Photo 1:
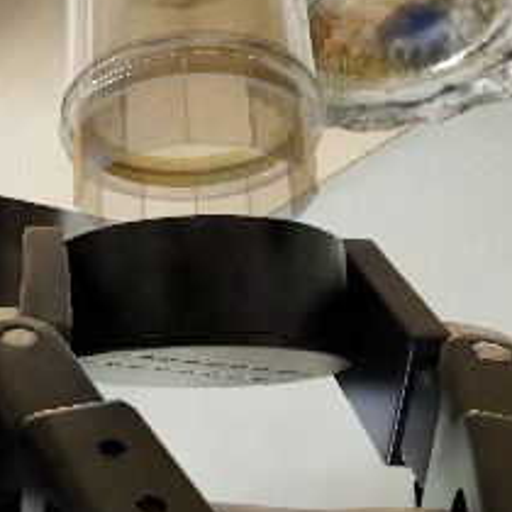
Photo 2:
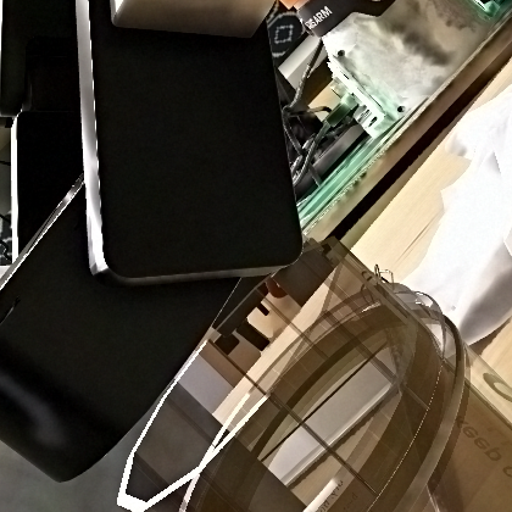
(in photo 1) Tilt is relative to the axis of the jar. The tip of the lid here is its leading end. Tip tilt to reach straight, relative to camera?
8° away from the camera.

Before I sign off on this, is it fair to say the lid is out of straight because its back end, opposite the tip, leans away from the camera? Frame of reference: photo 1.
Yes

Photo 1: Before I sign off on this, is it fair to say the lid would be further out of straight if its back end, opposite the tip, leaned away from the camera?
Yes
